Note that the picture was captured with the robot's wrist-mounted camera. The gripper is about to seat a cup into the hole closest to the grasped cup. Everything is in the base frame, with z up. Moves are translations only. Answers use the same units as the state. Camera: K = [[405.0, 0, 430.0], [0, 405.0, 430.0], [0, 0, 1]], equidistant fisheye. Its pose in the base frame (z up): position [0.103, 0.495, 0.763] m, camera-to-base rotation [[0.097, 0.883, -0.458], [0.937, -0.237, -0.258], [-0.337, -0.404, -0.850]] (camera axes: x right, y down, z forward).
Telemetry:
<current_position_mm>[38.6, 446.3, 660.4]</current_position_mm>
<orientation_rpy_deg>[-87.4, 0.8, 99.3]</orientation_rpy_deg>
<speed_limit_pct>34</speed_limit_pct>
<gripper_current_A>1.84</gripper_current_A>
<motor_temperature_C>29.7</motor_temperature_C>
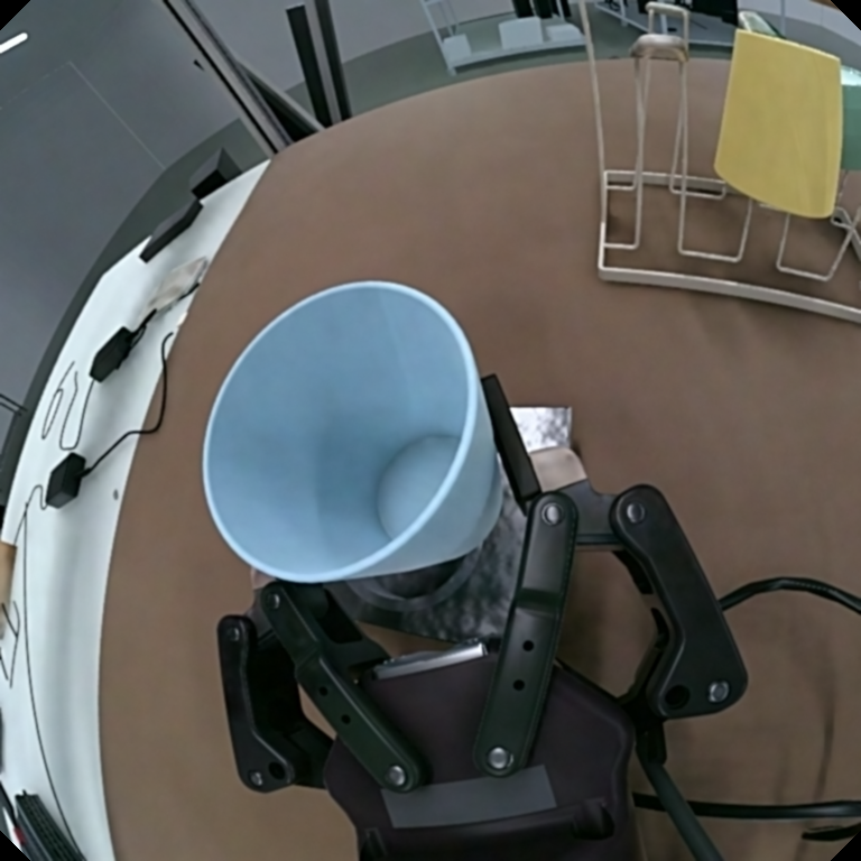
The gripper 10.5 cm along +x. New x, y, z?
[143.6, 446.3, 660.4]
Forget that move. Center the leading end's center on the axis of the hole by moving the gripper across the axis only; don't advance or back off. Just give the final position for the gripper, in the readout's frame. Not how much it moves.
[47.2, 425.7, 660.4]
